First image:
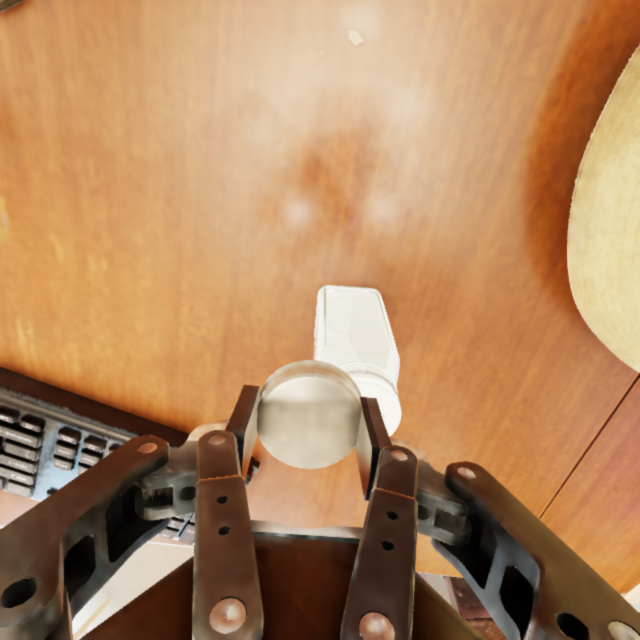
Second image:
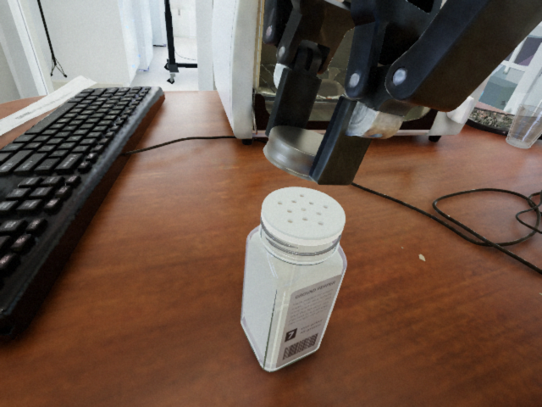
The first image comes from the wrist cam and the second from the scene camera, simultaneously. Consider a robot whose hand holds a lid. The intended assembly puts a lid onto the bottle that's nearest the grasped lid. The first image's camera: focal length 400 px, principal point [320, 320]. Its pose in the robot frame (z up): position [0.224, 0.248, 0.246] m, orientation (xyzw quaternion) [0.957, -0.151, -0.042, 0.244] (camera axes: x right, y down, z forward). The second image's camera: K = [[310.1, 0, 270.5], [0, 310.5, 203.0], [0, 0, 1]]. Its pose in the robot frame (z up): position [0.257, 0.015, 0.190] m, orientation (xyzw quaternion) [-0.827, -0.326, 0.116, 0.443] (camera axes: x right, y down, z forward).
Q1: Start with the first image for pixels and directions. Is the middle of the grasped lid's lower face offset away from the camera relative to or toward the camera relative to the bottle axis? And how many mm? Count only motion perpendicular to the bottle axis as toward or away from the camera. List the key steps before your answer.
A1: The first image: leading end at [310, 408], bottle at [358, 417]
The second image: leading end at [304, 162], bottle at [303, 209]
Let g be the gap along the axis, d the offset away from the first image's camera, and s the offset to the right in the first image
s ≈ -21.2 mm
In the first image it looks -5.5 mm out along the axis: 0.68 g + 0.73 d + 0.06 s = -5.5
In the second image it looks 23.8 mm out along the axis: 0.81 g - 0.42 d - 0.4 s = 23.8
Solving: g = 10.7 mm, d = -15.8 mm
So: Toward, 15.8 mm
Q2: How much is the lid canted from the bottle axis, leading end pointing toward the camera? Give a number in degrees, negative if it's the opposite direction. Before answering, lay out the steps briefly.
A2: If it were straight, the lid would be seen about 41° from end-on
It's seen about 29° from end-on
Its back end leans 41 - 29 = 12° toward the camera, so its leading end points away from the camera
So: -12
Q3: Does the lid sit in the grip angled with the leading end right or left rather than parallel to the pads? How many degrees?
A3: 0°
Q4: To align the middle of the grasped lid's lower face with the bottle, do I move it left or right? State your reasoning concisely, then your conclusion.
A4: Leading end at [310, 408], bottle at [358, 417]
Gap along the axis ≈ 10.7 mm
Pushed straight on, it lands at [311, 392]
Its miss has a component of 46.5 px left
Scale that way ≈ 2.2 px/mm
Offset = 46.5 / 2.2 = 21.1 mm
So: Right
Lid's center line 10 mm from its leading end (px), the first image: [309, 421]
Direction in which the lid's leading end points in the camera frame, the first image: [0.00, -0.28, 0.96]
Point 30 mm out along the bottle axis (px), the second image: [315, 151]
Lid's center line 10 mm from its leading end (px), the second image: [310, 144]
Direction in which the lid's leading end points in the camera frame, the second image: [-0.28, 0.84, 0.47]
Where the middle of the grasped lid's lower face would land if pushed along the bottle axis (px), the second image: [301, 180]
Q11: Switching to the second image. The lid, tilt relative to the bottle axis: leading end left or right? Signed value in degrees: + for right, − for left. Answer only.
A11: -9
